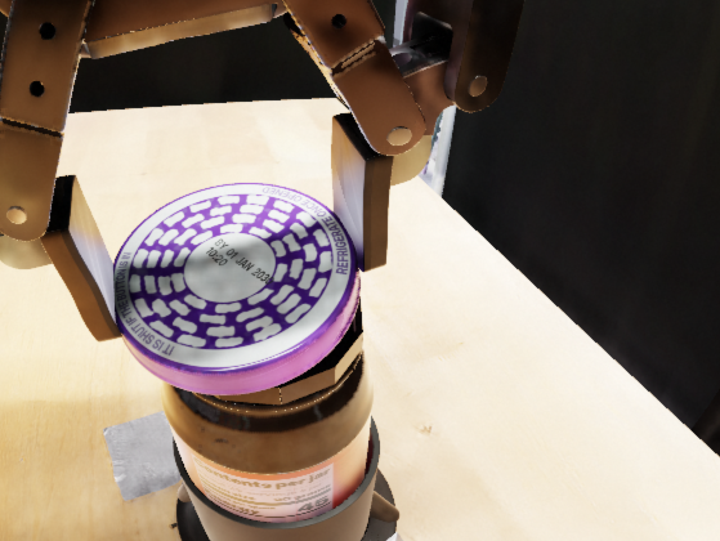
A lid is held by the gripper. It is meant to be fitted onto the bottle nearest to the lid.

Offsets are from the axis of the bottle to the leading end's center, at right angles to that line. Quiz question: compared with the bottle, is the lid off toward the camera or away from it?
Toward it
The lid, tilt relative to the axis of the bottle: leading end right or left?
Right
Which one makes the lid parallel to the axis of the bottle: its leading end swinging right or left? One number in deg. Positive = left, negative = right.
7
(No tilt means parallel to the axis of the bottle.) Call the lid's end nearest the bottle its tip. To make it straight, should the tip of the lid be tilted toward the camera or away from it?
The tip should be tilted 10° toward the camera.
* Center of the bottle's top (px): [261, 308]
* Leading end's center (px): [234, 283]
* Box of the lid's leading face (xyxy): [117, 202, 360, 396]
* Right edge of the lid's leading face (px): [357, 264]
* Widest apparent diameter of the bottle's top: 204 px
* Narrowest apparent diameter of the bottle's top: 137 px
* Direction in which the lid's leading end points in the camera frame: [-0.06, 0.82, 0.57]
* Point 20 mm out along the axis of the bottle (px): [257, 252]
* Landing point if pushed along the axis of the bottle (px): [238, 320]
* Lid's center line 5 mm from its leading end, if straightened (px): [232, 268]
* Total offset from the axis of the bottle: 8.2 mm
